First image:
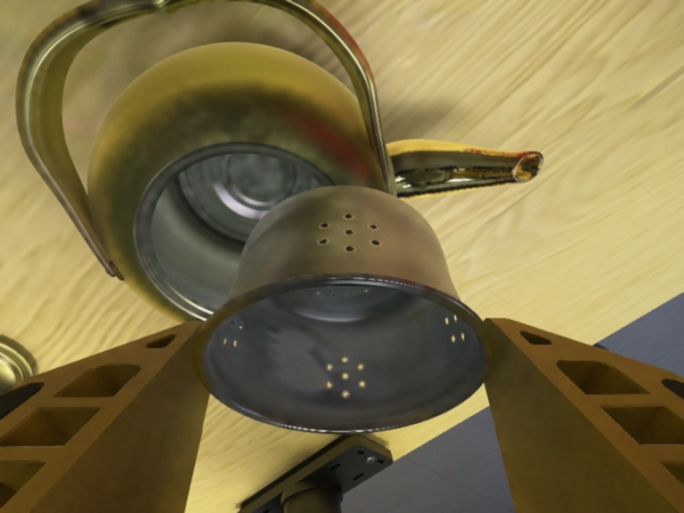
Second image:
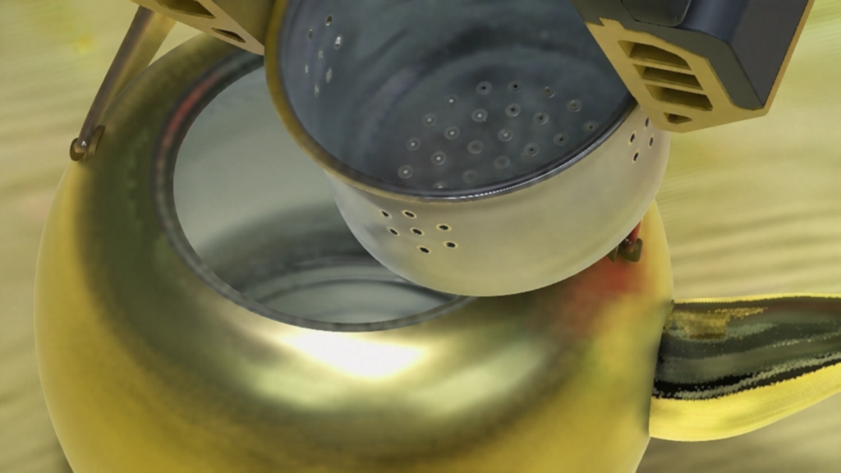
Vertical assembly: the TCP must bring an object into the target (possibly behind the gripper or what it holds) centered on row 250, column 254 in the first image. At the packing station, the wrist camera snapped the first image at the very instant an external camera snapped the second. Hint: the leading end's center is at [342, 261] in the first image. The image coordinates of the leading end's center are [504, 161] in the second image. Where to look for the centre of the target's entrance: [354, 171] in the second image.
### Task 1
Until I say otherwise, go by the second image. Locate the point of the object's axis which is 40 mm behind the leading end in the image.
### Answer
[465, 37]

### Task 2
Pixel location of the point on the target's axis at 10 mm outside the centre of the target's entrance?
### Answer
[354, 137]

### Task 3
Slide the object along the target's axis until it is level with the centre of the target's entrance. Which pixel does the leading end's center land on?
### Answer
[502, 214]

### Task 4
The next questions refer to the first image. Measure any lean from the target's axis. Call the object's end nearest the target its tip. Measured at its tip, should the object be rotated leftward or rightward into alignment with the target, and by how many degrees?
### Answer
Leftward, 8°

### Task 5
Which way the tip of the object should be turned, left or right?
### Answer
It should be turned to the left.

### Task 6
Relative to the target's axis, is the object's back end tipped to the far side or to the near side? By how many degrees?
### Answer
Far side, 10 degrees

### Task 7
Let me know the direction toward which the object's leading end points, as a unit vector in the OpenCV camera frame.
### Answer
[-0.01, -0.68, 0.74]

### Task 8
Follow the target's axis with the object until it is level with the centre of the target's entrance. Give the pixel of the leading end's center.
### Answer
[335, 239]

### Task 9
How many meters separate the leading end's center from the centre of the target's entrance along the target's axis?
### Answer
0.0158 m

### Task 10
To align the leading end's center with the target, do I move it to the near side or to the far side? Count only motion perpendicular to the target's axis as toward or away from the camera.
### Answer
Far side

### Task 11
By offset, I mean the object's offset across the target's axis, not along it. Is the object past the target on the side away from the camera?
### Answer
No

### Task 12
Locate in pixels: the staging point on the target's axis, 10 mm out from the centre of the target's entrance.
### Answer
[253, 264]

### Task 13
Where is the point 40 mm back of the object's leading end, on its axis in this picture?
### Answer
[344, 368]

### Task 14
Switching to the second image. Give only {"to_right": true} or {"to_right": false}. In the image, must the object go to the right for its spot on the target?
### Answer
{"to_right": false}
